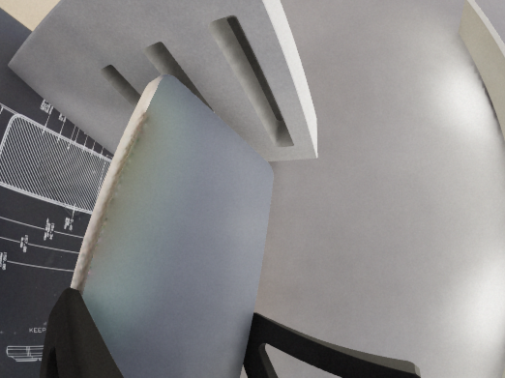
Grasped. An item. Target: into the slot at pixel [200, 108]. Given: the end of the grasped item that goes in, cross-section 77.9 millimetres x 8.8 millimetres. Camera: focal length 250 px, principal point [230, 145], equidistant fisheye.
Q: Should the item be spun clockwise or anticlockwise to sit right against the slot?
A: clockwise
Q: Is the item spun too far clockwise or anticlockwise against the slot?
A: anticlockwise
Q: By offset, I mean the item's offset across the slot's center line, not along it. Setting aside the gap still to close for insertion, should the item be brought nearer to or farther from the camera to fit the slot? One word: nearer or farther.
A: farther
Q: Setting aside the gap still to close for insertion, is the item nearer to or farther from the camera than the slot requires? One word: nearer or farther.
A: nearer
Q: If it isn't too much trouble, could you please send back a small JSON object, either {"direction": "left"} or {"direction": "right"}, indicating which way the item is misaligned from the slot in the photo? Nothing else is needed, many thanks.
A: {"direction": "right"}
